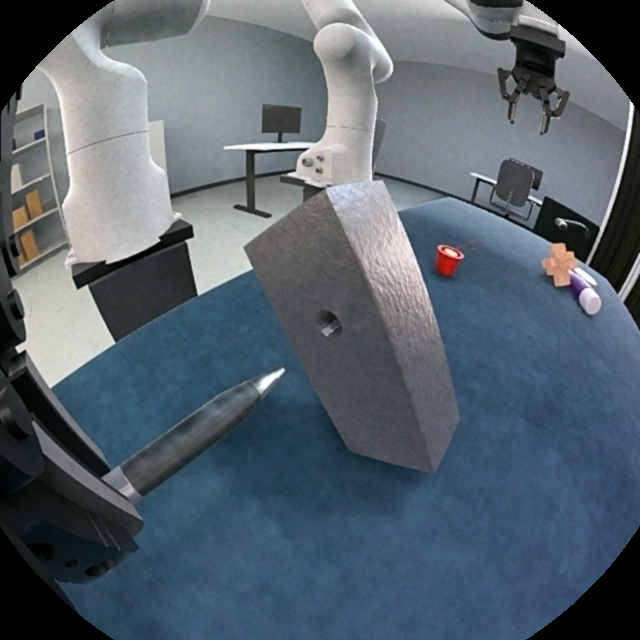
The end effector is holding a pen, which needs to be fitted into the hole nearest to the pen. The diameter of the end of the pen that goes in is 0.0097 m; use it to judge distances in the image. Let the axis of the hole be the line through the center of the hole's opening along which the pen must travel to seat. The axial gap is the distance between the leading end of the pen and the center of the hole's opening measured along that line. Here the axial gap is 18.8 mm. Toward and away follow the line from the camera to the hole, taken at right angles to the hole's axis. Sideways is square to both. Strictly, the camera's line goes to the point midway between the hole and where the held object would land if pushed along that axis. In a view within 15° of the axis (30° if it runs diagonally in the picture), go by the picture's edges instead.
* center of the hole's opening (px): x=328, y=324
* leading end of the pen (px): x=281, y=369
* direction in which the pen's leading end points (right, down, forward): [0.58, -0.40, 0.71]
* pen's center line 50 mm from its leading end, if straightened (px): x=149, y=473
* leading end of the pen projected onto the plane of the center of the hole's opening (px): x=319, y=338
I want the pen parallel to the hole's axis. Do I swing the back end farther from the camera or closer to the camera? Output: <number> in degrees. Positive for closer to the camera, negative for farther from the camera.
-7
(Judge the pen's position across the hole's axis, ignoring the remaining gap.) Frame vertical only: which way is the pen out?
Toward the bottom
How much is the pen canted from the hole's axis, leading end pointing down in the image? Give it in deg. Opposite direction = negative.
1
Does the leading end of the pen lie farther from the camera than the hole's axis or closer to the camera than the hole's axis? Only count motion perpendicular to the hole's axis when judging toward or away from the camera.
farther
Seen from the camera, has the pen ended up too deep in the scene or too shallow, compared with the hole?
Too deep
